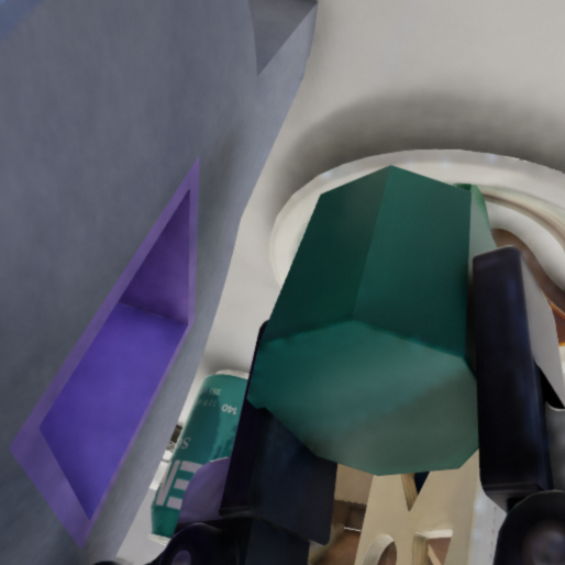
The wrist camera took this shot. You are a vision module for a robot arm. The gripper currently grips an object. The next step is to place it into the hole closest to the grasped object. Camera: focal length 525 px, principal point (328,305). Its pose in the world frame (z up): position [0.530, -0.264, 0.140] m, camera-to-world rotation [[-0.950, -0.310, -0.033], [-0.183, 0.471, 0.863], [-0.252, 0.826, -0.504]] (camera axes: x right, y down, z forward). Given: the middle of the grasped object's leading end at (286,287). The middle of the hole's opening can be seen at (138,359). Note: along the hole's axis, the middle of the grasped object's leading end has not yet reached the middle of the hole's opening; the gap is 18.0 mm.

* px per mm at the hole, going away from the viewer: 1.9
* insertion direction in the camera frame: [-0.95, -0.31, -0.03]
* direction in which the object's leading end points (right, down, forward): [-0.95, -0.31, -0.02]
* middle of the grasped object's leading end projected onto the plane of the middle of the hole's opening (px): (191,256)
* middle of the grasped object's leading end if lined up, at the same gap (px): (247,393)

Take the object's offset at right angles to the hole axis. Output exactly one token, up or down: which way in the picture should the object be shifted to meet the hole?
down

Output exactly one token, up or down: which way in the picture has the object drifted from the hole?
up

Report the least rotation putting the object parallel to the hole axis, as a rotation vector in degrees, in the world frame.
[0, 0, 0]

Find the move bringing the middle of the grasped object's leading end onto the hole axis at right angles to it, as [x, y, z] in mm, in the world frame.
[0.0, -1.3, 21.6]

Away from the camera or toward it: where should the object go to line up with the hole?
Toward it

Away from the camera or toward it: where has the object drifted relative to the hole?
Away from it

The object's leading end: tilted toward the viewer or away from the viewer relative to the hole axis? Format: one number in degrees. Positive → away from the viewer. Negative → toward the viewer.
1

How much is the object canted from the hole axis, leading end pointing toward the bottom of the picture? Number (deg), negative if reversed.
0

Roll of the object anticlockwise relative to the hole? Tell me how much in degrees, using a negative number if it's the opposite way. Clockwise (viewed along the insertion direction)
-6
